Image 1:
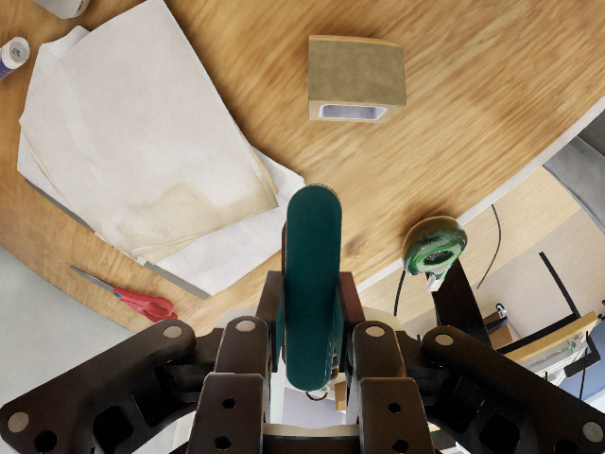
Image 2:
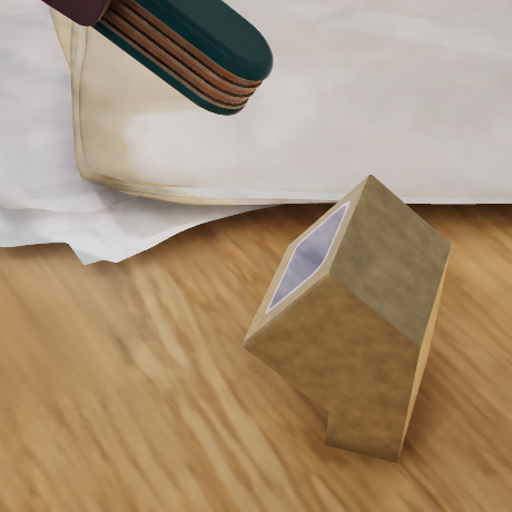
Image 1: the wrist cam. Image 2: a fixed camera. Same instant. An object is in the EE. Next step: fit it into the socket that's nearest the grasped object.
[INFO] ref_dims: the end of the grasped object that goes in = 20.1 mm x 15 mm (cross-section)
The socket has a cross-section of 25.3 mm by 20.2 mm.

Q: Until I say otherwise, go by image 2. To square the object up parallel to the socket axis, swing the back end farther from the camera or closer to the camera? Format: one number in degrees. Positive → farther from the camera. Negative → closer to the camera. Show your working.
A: If it were straight, the object would be seen about 84° from end-on
It's seen about 87° from end-on
Its back end leans 87 - 84 = 3° farther from the camera, so its leading end points closer to the camera
Answer: -3
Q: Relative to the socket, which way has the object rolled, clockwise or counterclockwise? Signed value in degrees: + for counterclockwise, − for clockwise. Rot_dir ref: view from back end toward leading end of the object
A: 5
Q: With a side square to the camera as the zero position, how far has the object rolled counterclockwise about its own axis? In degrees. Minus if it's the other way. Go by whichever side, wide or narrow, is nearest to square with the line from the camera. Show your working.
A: Across its leading end, its midline runs from (240, 111) to (276, 66)
Square to the camera, that would run from (238, 115) to (277, 62)
So it's rolled about 30° clockwise
Answer: -30
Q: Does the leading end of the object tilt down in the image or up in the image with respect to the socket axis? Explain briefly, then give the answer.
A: Leading end at (258, 89)
20 mm back along its center line: (182, 31)
If it were straight, that would be at (185, 26)
The difference has a component of 5.5 px down in the image
At about 4.64 px/mm, that's 5.5 / 4.64 = 1.2 mm
Its back end leans asin(1.2 / 20) = 3° that way, so its leading end points up in the image
Answer: Up
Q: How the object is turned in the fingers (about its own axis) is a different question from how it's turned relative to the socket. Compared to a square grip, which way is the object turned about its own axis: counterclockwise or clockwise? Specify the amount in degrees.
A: 5 degrees counterclockwise
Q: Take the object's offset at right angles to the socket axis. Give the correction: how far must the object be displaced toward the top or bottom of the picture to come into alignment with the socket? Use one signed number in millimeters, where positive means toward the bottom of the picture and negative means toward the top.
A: +21.2 mm
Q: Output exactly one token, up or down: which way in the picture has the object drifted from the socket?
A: up
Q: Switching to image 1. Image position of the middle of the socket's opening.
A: (351, 112)
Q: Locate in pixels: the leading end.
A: (315, 184)
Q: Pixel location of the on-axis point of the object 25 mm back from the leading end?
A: (314, 249)
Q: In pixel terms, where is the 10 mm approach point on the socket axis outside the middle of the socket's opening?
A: (351, 134)
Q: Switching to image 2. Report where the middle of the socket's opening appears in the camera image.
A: (309, 255)
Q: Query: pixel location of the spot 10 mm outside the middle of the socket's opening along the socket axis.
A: (275, 227)
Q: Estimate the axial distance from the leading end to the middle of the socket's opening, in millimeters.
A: 31.9
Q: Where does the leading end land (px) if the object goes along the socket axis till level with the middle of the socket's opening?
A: (365, 182)
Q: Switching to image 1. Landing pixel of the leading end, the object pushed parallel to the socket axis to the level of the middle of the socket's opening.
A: (316, 100)
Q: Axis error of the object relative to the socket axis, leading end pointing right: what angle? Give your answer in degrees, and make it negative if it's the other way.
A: 0
